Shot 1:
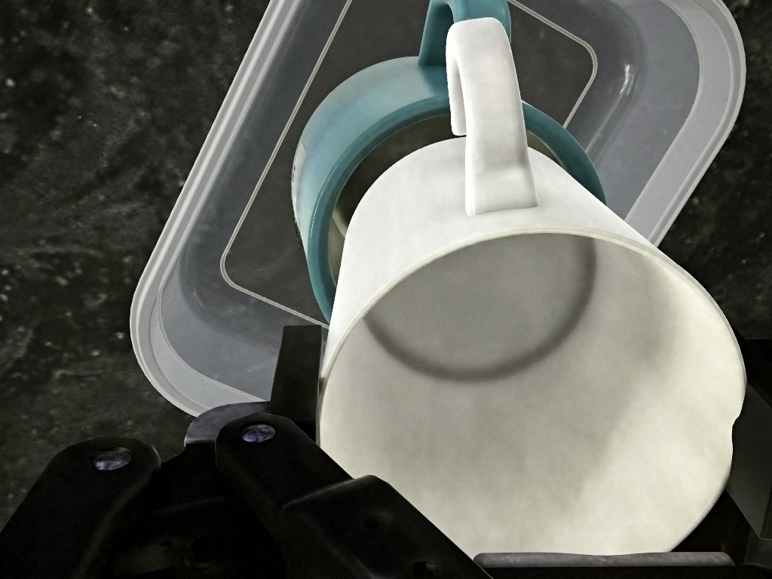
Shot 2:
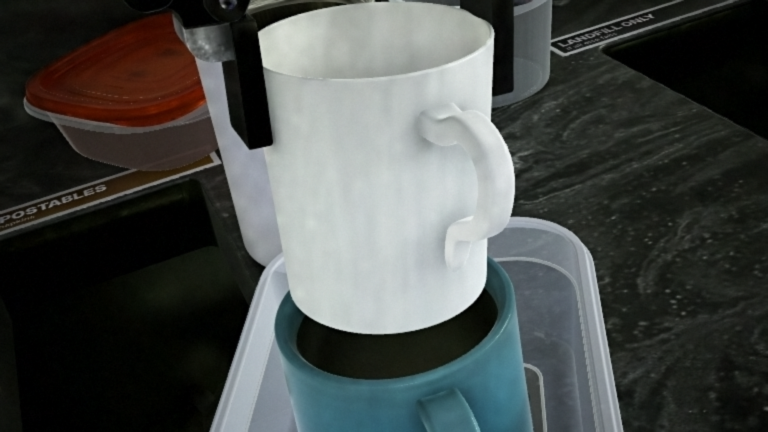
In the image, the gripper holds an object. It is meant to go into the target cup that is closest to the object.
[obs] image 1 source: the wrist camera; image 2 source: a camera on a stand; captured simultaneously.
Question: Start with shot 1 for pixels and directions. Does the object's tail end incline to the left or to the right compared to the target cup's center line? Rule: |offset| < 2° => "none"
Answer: Left

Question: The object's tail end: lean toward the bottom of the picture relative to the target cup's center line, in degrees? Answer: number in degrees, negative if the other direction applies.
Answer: 1

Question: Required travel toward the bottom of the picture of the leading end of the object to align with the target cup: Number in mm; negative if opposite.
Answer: 0

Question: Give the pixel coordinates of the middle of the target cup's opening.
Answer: x=462, y=249

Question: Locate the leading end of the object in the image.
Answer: x=470, y=263

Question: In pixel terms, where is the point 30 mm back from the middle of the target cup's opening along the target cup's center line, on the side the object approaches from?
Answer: x=489, y=289

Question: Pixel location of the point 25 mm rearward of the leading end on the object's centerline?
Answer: x=484, y=300

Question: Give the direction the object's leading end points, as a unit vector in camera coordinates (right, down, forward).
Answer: [-0.03, -0.37, 0.93]

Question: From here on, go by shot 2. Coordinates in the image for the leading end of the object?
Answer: x=387, y=277

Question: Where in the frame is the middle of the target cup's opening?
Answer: x=392, y=303

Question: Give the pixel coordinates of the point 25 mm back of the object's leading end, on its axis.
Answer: x=382, y=211

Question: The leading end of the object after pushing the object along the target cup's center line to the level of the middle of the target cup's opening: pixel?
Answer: x=392, y=303

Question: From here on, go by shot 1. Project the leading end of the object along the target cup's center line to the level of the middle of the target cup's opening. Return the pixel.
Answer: x=462, y=250

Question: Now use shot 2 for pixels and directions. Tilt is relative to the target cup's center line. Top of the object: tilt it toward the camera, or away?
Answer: Toward

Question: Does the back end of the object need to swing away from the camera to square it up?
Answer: No
